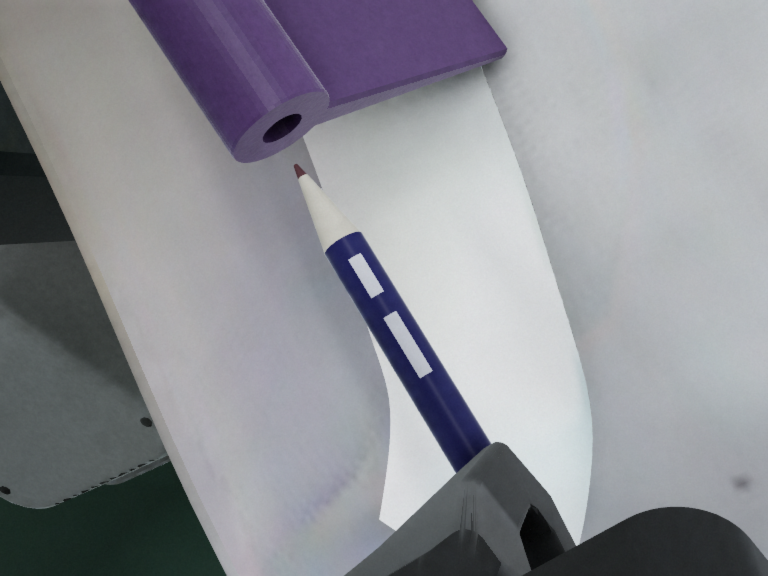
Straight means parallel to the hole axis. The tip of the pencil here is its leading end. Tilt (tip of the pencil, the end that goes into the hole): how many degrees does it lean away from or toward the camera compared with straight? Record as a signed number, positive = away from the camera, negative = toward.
4°
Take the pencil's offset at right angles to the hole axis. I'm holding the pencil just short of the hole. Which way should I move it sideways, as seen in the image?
Right.
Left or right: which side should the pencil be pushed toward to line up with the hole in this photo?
right
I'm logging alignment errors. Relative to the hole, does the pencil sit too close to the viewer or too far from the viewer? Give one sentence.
It sits too close to the viewer.
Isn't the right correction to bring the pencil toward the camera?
No
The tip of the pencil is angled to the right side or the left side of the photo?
It is angled to the right side.
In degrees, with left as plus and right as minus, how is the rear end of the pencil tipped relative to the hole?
+3°
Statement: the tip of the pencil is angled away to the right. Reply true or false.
true
